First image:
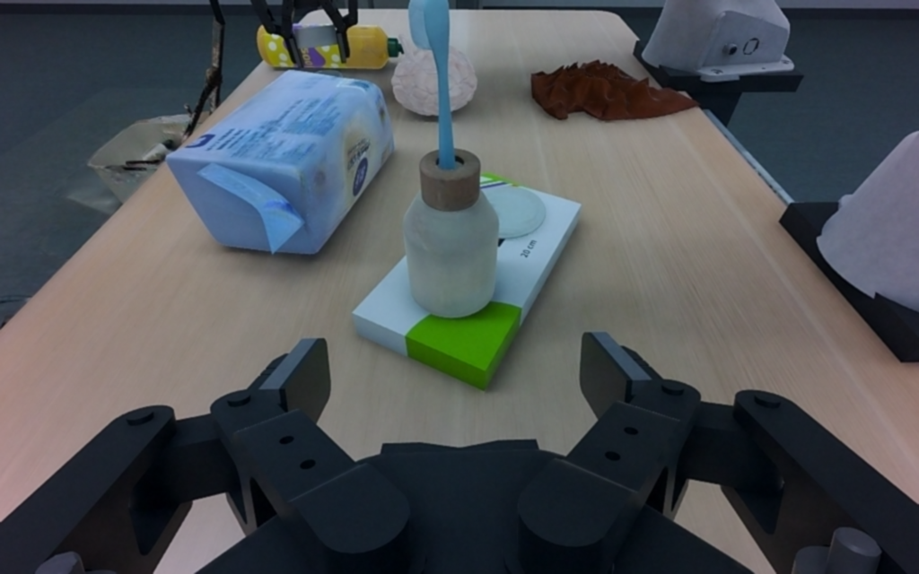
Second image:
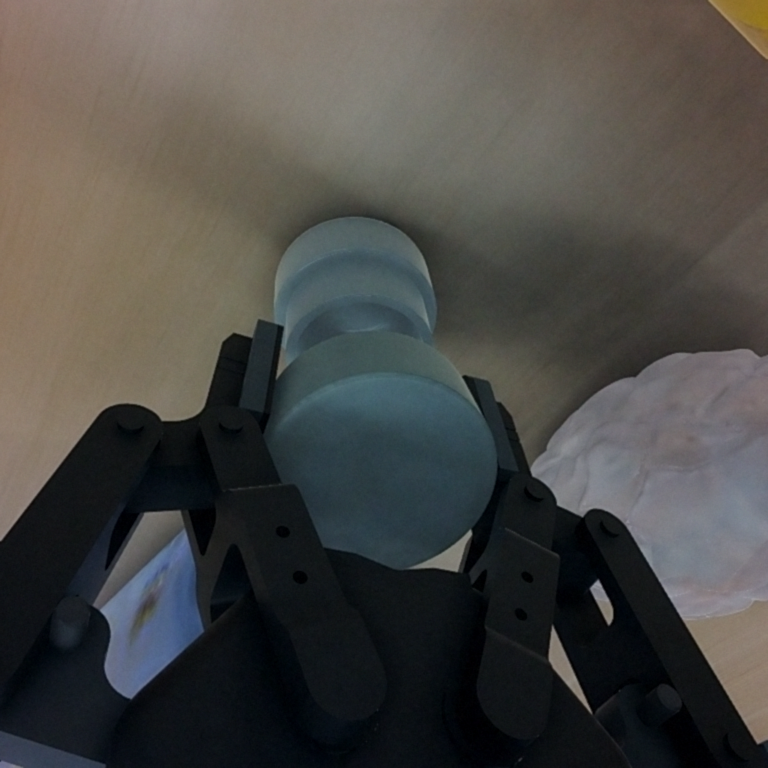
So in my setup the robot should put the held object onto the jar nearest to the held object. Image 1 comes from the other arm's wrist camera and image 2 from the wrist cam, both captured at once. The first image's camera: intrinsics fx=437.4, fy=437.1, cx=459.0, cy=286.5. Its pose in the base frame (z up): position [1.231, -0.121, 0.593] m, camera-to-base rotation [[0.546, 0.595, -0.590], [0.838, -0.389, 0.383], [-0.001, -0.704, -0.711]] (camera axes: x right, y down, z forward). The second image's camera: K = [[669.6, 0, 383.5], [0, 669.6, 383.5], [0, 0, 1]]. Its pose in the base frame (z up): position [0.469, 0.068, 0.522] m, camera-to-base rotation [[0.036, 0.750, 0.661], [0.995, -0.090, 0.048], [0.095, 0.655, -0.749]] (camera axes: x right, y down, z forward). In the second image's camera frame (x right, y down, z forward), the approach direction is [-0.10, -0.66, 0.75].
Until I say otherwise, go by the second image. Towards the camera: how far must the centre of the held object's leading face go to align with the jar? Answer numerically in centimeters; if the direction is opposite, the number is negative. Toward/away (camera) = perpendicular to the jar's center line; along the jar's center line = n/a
-0.53
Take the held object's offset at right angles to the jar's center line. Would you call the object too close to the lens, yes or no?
Yes
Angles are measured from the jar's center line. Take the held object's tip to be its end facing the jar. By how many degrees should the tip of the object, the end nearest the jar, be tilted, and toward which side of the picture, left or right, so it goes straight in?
3° to the right
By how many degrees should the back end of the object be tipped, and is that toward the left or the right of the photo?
3°, toward the left.
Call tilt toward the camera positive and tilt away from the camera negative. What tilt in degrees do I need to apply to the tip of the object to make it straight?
+14°
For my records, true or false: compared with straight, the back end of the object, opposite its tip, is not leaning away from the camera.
True
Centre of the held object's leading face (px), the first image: (318, 46)
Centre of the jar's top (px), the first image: (326, 75)
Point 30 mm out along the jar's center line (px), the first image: (321, 52)
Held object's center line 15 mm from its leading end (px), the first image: (315, 33)
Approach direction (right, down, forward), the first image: [0.00, 0.70, 0.71]
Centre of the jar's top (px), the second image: (360, 356)
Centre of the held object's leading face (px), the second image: (368, 429)
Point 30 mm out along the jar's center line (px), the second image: (368, 428)
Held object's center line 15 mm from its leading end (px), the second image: (375, 462)
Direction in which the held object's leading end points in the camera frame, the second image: [-0.13, -0.45, 0.88]
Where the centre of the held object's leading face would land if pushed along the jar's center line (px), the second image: (358, 342)
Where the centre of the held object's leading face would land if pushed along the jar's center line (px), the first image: (324, 74)
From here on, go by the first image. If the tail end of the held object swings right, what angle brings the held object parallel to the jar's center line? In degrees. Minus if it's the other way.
1
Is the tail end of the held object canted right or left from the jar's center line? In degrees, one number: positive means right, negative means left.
-1
